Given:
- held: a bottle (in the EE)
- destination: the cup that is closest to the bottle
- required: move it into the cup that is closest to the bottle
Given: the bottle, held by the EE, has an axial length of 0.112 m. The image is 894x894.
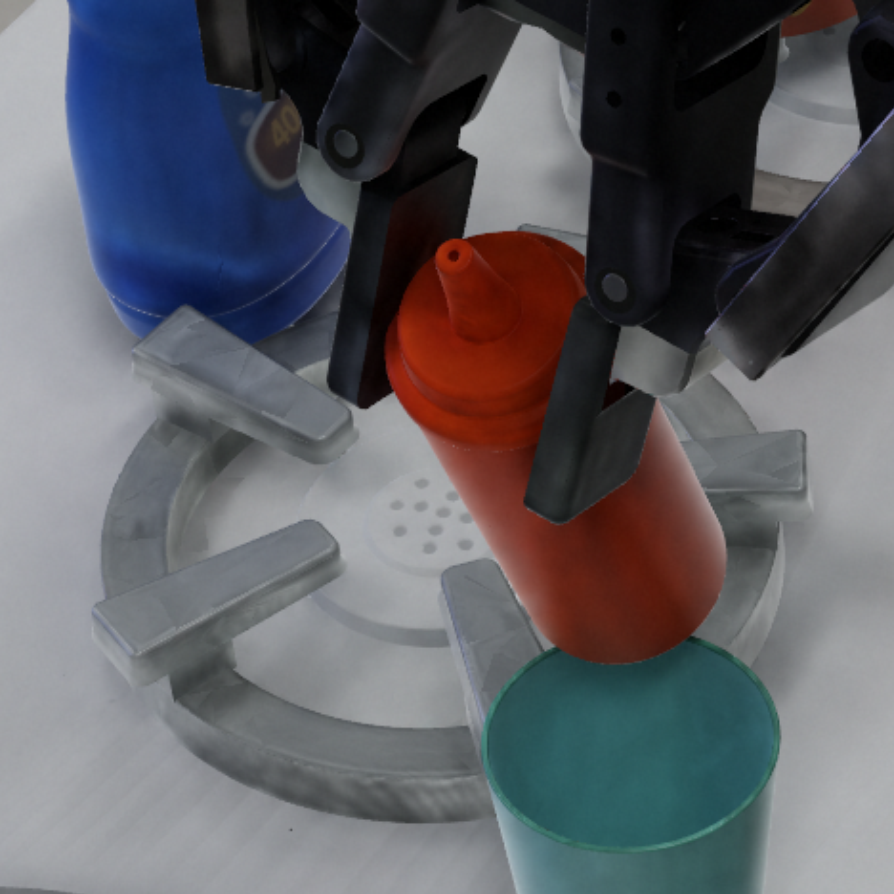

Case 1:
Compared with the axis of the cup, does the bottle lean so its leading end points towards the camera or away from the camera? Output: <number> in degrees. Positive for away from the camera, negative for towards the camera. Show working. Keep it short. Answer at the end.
Leading end at (624, 569)
50 mm back along its center line: (554, 439)
If it were straight, that would be at (608, 349)
The difference has a component of 69.8 px towards the camera
At about 4.44 px/mm, that's 69.8 / 4.44 = 15.7 mm
Its top leans asin(15.7 / 50) = 18° that way, so its leading end points away from the camera
So: 18

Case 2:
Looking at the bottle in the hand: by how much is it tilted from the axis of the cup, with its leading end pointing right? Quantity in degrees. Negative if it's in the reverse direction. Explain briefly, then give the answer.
Leading end at (624, 569)
50 mm back along its center line: (554, 439)
If it were straight, that would be at (608, 349)
The difference has a component of 60.1 px left
At about 6.42 px/mm, that's 60.1 / 6.42 = 9.4 mm
Its top leans asin(9.4 / 50) = 11° that way, so its leading end points right
So: 11

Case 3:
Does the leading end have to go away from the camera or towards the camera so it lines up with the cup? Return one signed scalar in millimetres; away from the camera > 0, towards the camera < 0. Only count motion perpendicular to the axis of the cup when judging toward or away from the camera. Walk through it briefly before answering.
Leading end at (624, 569), cup at (630, 737)
Gap along the axis ≈ 8.3 mm
Pushed straight in, it lands at (627, 604)
Its miss has a component of 132.7 px away from the camera
Scale that way ≈ 4.48 px/mm
Offset = 132.7 / 4.48 = 29.6 mm
So: -29.6

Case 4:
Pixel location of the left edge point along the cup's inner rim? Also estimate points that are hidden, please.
(487, 747)

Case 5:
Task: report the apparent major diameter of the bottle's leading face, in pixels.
211 px

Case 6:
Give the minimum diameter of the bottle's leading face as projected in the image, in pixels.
186 px

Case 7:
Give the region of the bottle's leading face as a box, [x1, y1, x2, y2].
[523, 474, 727, 667]

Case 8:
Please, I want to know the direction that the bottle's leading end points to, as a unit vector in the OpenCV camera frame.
[0.23, 0.39, 0.89]

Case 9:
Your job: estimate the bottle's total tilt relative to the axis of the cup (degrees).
21°
